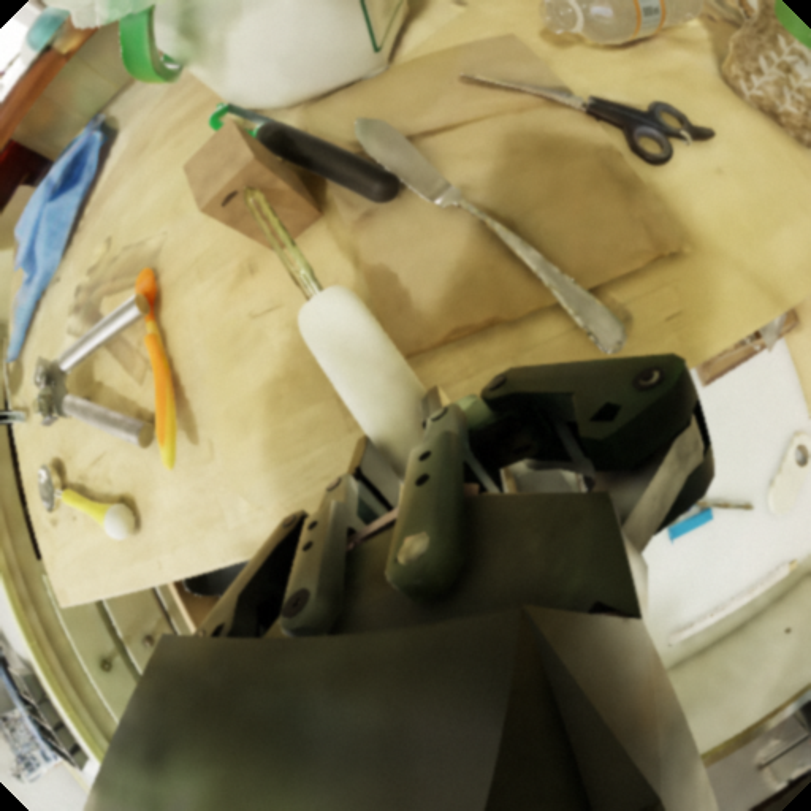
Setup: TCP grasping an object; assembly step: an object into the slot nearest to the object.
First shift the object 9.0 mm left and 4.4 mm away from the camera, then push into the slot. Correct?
No. Swing the object's back end 4.2° left and 11.3° towards the camera, pivoting on its leading end. Then make that move, and push it straight in.
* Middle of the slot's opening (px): (229, 197)
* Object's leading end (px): (244, 187)
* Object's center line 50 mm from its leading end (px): (294, 262)
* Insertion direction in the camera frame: [-0.51, -0.84, 0.15]
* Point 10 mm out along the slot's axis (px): (234, 209)
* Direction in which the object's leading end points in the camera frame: [-0.56, -0.83, -0.05]
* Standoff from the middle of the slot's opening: 3.5 mm
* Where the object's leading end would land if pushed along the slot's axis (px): (242, 183)
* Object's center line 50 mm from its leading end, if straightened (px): (282, 256)
